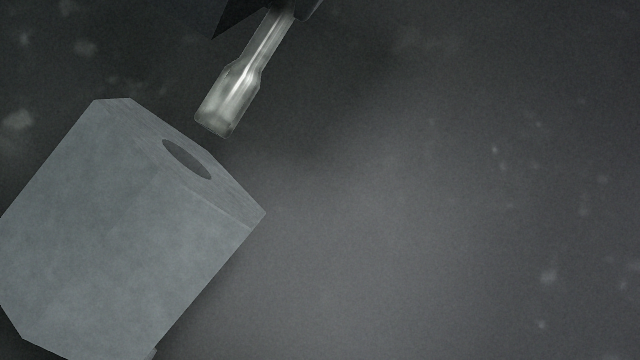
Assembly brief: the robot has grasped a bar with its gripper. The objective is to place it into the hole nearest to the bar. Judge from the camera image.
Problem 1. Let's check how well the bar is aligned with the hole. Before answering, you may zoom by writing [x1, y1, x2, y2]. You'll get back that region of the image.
[80, 0, 340, 260]
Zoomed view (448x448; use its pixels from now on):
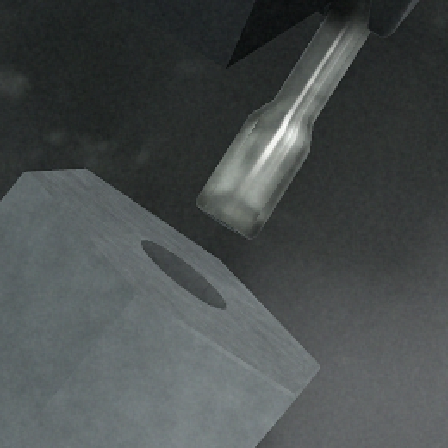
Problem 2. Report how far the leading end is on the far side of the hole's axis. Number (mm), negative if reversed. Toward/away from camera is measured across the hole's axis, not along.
-0.3
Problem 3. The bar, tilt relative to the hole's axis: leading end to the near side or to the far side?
Near side
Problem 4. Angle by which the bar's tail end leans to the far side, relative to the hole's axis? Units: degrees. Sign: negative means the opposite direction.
11.8
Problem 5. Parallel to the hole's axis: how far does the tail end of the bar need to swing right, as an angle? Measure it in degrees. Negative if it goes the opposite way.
7.1
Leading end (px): (222, 224)
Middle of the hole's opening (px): (184, 274)
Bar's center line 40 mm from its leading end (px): (355, 12)
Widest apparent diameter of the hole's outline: 109 px
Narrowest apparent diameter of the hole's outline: 22 px
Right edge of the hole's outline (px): (226, 308)
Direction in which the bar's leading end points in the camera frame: [-0.52, 0.85, -0.06]
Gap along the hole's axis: 10.3 mm
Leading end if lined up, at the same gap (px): (224, 225)
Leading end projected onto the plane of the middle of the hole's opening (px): (182, 273)
